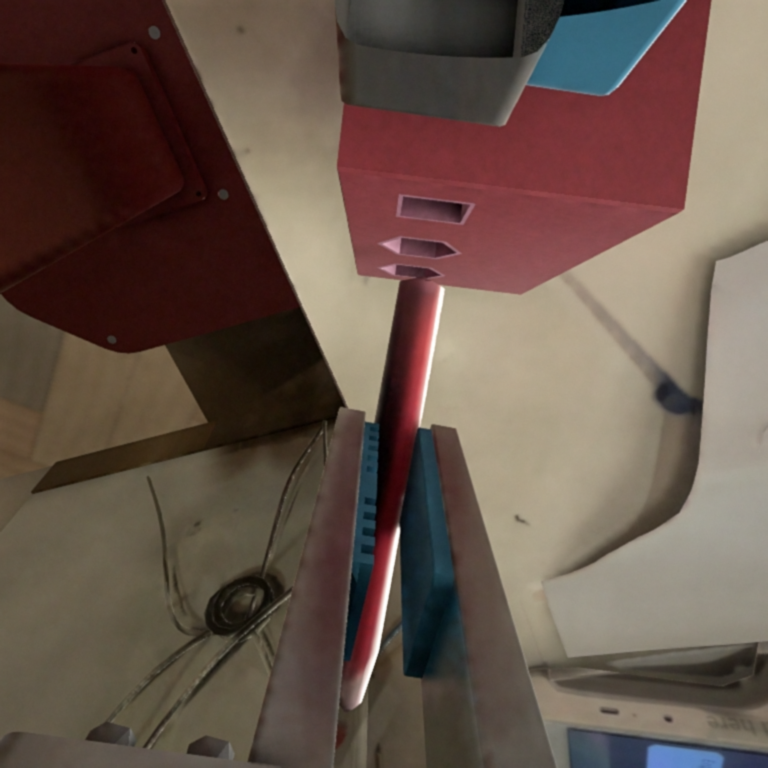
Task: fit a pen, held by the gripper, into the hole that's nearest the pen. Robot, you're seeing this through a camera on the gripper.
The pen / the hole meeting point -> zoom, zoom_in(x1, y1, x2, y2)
zoom_in(330, 210, 550, 430)
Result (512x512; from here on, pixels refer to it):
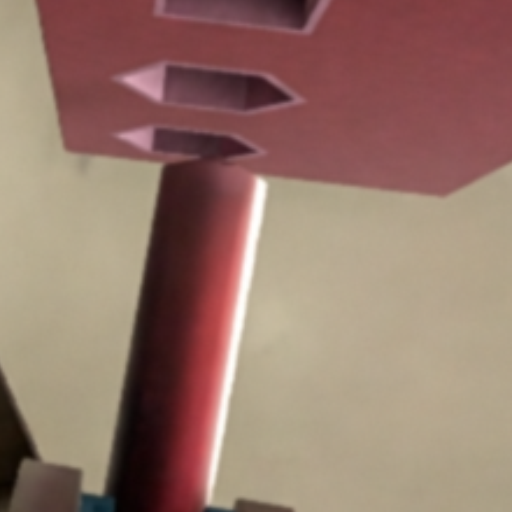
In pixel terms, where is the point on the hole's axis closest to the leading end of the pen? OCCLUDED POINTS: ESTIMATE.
(202, 140)
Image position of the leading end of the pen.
(217, 154)
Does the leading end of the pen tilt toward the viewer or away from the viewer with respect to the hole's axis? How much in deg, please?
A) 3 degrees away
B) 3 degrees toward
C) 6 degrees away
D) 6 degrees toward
A
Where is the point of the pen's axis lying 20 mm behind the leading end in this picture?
(182, 355)
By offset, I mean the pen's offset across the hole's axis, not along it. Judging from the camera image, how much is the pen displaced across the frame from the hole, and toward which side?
1.6 mm toward the right
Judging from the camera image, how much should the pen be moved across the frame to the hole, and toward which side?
1.6 mm toward the left
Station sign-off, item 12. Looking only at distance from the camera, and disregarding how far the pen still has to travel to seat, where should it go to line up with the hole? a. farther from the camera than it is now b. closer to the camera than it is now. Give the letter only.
b
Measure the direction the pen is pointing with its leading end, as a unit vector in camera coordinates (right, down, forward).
[0.18, -0.98, 0.02]
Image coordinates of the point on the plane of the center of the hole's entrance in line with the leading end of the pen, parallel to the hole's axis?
(223, 105)
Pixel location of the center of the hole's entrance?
(208, 89)
